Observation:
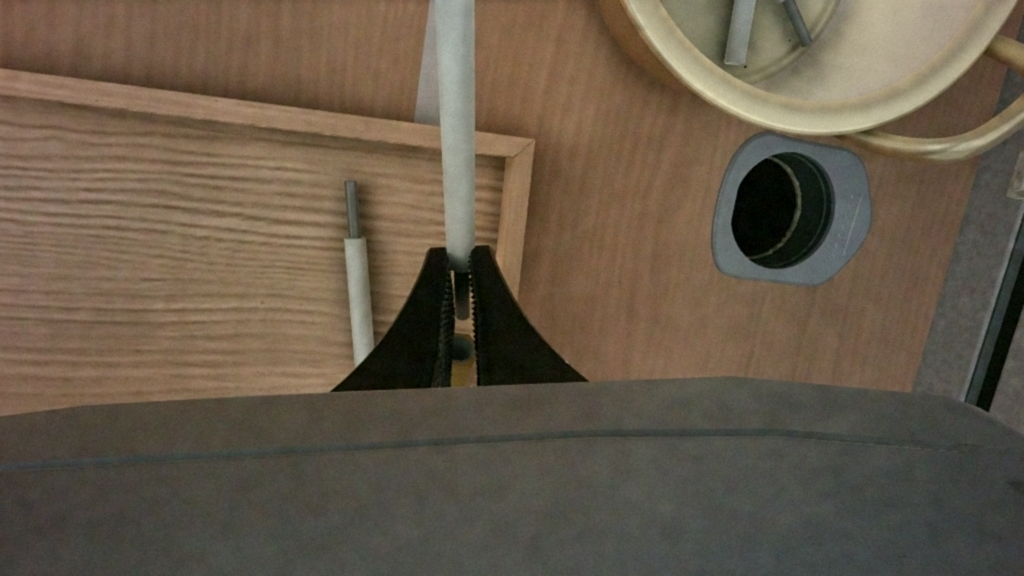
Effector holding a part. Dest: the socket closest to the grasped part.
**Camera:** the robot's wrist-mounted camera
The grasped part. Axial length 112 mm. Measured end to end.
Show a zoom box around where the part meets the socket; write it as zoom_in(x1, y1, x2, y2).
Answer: zoom_in(370, 250, 580, 460)
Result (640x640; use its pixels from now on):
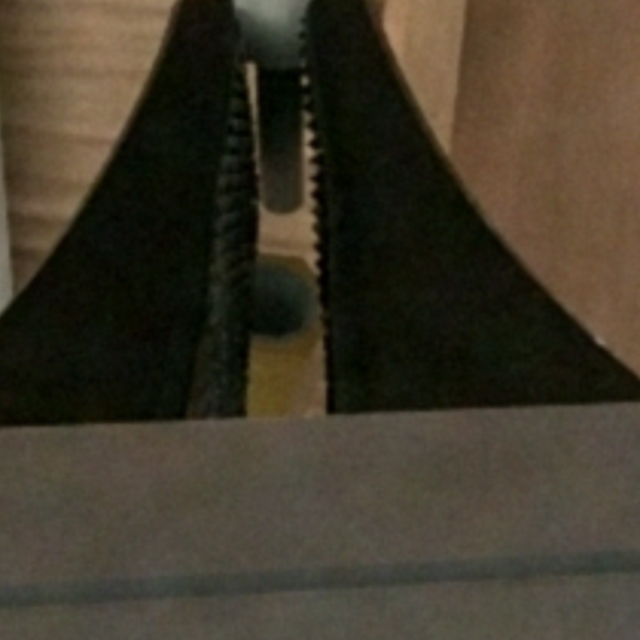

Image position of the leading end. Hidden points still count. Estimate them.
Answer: (282,200)

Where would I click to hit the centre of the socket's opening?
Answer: (267,301)

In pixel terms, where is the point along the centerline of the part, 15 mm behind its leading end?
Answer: (279,96)

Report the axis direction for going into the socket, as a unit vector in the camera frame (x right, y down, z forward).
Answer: [-0.26, 0.70, 0.66]

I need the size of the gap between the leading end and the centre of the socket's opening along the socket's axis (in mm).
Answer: 21

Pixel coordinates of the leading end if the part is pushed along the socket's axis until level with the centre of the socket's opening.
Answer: (244,329)

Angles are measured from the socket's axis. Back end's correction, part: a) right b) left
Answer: a

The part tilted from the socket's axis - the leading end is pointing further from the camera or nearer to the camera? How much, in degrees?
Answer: 3.1 deg further

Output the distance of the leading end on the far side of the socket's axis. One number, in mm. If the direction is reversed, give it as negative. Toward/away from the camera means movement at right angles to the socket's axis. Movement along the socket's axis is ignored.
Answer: -5

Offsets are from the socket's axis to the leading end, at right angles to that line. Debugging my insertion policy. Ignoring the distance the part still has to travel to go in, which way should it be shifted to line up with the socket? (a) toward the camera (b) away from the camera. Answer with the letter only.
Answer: b
